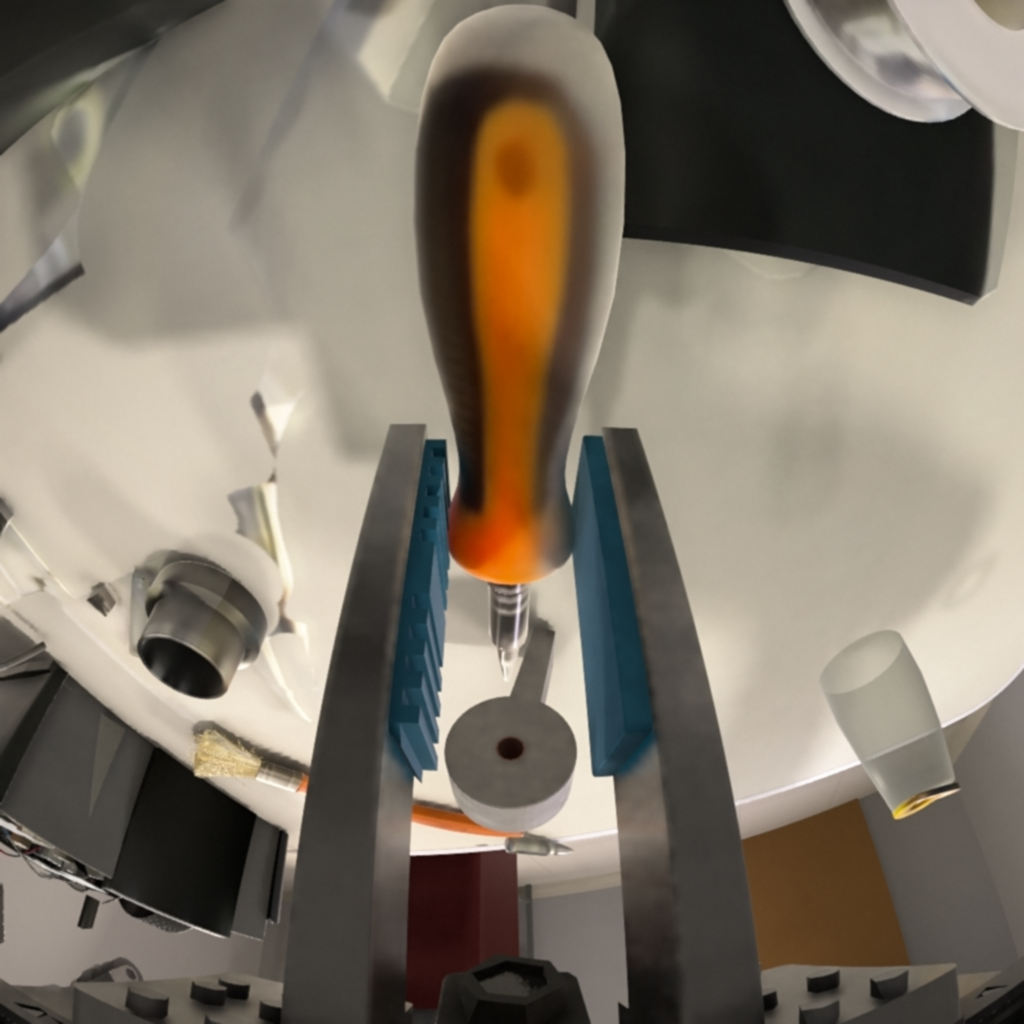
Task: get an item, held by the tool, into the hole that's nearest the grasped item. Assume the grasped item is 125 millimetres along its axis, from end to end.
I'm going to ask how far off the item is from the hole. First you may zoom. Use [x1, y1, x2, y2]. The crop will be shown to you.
[360, 560, 590, 790]
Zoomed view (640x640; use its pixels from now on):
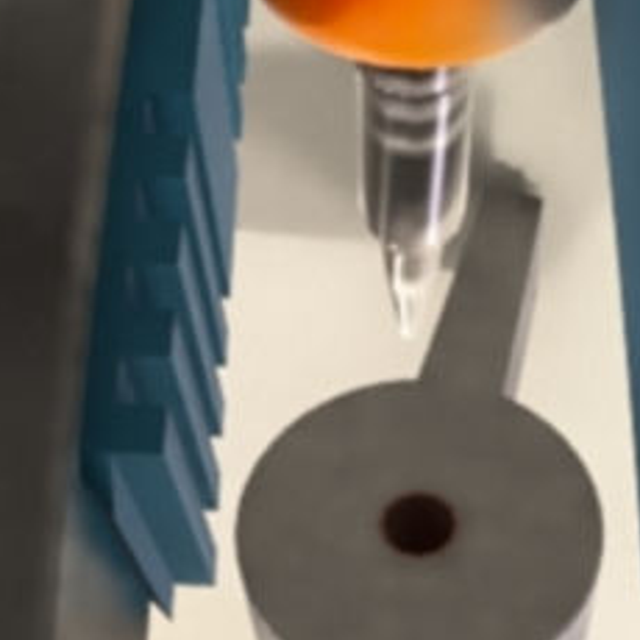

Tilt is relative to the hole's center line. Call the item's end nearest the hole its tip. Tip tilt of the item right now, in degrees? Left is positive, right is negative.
+2°

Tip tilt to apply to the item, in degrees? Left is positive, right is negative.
-2°

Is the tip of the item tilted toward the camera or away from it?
away

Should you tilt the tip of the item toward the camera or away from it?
toward

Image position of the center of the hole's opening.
(419, 524)

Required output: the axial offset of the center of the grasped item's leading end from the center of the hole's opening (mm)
35.0 mm

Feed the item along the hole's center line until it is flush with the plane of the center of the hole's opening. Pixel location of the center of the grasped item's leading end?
(415, 525)
